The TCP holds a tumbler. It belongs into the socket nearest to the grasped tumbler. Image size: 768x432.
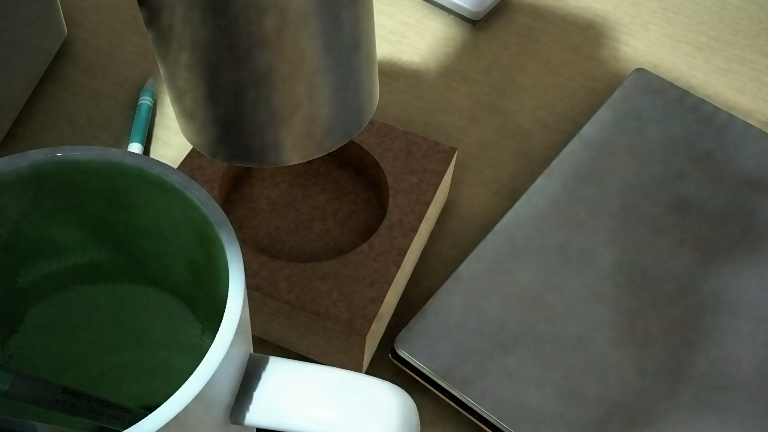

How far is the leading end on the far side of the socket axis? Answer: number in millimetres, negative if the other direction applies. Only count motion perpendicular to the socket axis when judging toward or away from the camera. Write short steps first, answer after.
Leading end at [279, 104], socket at [304, 191]
Gap along the axis ≈ 68.9 mm
Pushed straight in, it lands at [284, 218]
Its miss has a component of 26.3 px closer to the camera
Scale that way ≈ 1.82 px/mm
Offset = 26.3 / 1.82 = 14.5 mm
So: -14.5

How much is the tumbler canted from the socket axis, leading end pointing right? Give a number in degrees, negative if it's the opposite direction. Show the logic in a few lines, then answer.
Leading end at [279, 104]
30 mm back along its center line: [265, 32]
If it were straight, that would be at [276, 40]
The difference has a component of 11.4 px left
At about 3.02 px/mm, that's 11.4 / 3.02 = 3.8 mm
Its rear end leans asin(3.8 / 30) = 7° that way, so its leading end points right
So: +7

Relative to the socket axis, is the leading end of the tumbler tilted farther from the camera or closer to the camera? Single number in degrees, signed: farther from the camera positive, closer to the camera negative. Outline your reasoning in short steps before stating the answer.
Leading end at [279, 104]
30 mm back along its center line: [265, 32]
If it were straight, that would be at [276, 40]
The difference has a component of 9.4 px farther from the camera
At about 2.0 px/mm, that's 9.4 / 2.0 = 4.7 mm
Its rear end leans asin(4.7 / 30) = 9° that way, so its leading end points closer to the camera
So: -9

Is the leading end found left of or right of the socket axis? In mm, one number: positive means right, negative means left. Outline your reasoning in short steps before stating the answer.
Leading end at [279, 104], socket at [304, 191]
Gap along the axis ≈ 68.9 mm
Pushed straight in, it lands at [284, 218]
Its miss has a component of 20.8 px left
Scale that way ≈ 2.31 px/mm
Offset = 20.8 / 2.31 = 9.0 mm
So: -9.0

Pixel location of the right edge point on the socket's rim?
[389, 189]

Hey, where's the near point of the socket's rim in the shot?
[306, 262]

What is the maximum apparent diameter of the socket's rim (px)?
172

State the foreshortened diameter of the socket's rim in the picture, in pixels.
134

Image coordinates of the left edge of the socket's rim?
[217, 193]

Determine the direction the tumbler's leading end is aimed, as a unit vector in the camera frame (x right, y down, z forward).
[0.07, 0.71, 0.70]

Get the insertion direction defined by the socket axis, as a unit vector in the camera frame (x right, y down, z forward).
[-0.07, 0.60, 0.80]

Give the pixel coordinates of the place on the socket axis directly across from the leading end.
[303, 76]

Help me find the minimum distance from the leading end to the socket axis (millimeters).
17.0
